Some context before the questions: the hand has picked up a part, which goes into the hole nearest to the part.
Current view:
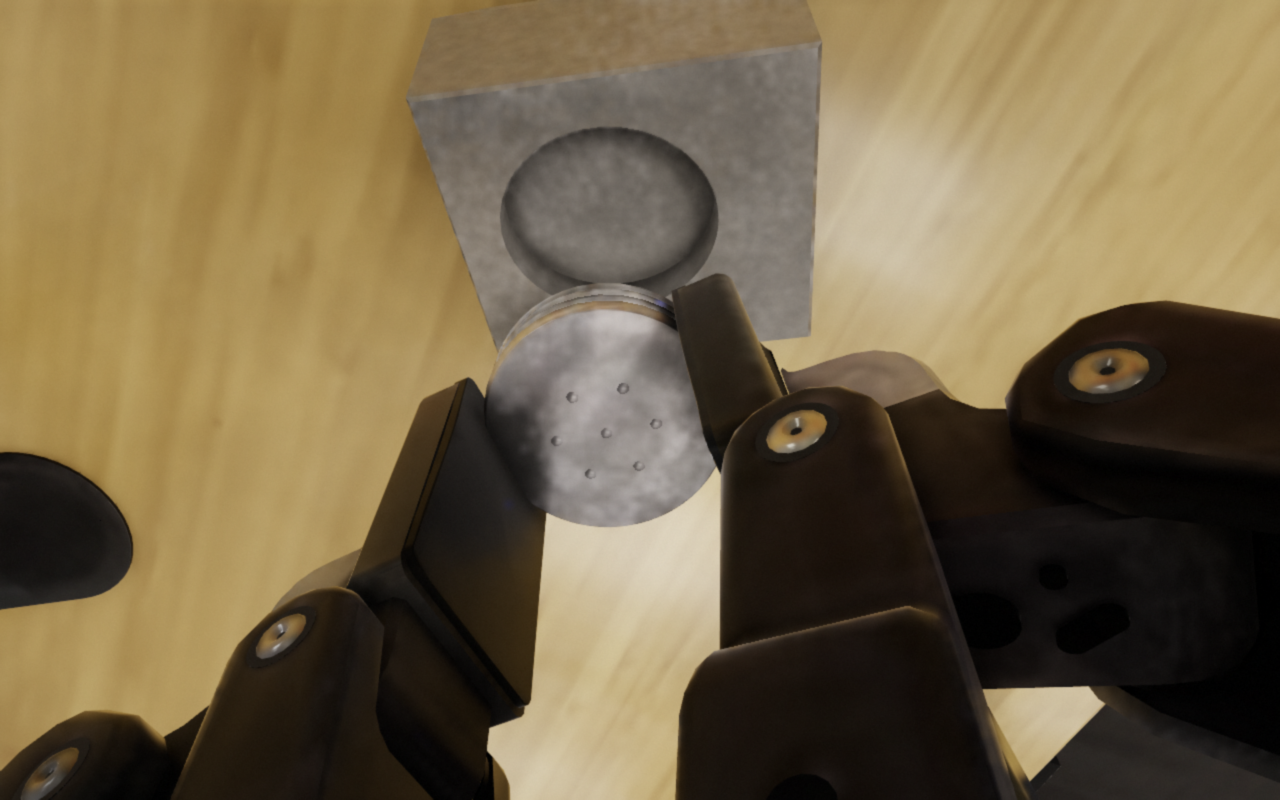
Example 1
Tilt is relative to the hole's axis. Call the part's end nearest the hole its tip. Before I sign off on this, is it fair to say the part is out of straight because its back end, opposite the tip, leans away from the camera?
No
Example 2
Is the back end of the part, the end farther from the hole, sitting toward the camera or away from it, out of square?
Toward the camera
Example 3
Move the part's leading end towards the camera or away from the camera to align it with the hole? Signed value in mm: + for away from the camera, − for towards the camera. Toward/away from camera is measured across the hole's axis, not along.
-5.6
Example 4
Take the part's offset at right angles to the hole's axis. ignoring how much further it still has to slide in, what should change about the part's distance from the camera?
make it closer
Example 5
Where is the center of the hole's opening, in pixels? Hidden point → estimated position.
(609, 227)
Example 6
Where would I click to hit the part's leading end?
(608, 395)
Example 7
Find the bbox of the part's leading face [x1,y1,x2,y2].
[491, 283, 722, 494]
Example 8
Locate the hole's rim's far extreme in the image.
(609, 309)
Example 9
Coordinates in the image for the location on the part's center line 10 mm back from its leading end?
(607, 430)
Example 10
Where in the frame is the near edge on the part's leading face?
(608, 282)
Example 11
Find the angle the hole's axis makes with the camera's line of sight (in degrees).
36°
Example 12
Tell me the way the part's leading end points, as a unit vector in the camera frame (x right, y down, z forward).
[-0.02, -0.42, 0.91]
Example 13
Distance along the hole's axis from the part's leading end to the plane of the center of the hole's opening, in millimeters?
29.0 mm
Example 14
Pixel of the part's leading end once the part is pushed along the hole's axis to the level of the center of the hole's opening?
(608, 257)
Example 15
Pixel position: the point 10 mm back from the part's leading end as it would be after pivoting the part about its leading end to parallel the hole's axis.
(608, 455)
